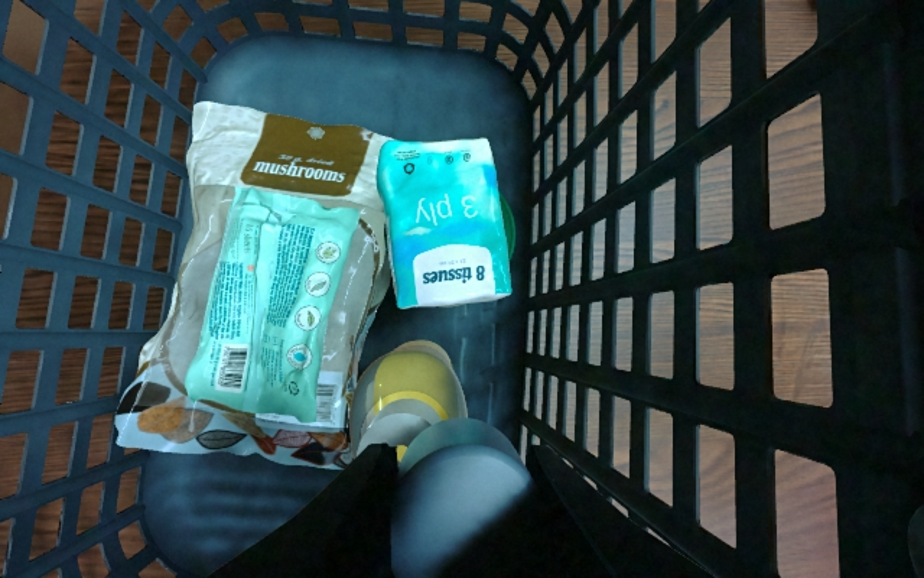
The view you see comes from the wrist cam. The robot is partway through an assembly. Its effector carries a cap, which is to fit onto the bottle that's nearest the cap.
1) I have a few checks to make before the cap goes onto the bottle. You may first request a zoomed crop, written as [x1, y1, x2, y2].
[280, 248, 610, 578]
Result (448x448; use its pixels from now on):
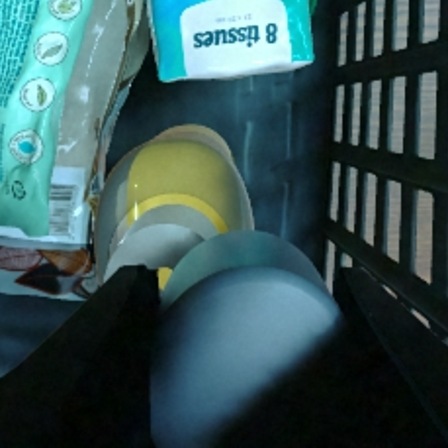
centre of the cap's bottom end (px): [245, 319]
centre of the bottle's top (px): [163, 286]
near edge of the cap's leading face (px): [249, 229]
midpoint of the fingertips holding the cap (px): [246, 295]
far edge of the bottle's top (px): [159, 351]
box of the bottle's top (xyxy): [101, 224, 223, 350]
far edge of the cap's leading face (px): [240, 413]
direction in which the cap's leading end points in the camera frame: [-0.05, 0.12, 0.99]
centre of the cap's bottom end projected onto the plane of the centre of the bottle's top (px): [239, 287]
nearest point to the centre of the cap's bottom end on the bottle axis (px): [154, 318]
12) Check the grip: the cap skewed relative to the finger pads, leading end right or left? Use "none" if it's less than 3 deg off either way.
none
